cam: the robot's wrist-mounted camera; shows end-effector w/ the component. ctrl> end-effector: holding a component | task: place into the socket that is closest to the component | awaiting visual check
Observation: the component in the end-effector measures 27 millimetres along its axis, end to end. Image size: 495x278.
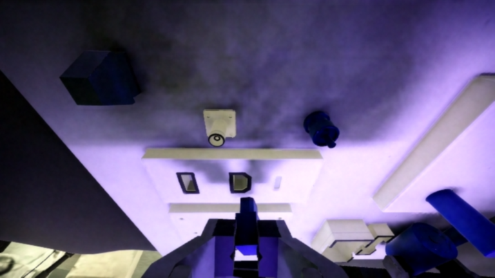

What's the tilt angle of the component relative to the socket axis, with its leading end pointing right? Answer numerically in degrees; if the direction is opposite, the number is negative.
1

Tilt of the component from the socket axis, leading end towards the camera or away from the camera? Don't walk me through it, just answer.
towards

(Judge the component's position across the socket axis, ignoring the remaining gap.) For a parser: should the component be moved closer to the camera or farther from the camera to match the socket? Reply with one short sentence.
It should be moved closer to the camera.
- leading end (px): (249, 202)
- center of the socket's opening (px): (240, 183)
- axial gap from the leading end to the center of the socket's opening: 12 mm
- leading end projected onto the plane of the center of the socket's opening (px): (249, 187)
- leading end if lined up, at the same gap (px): (239, 199)
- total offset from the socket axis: 8 mm
